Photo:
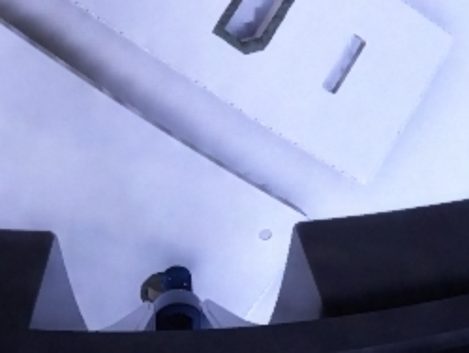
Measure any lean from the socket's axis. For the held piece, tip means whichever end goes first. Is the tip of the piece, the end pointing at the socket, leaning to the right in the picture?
Yes
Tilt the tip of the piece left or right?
Left
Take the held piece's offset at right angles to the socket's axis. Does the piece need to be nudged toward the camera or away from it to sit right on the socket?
Away from it
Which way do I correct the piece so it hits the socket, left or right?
left
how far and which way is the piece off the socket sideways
4.1 mm right
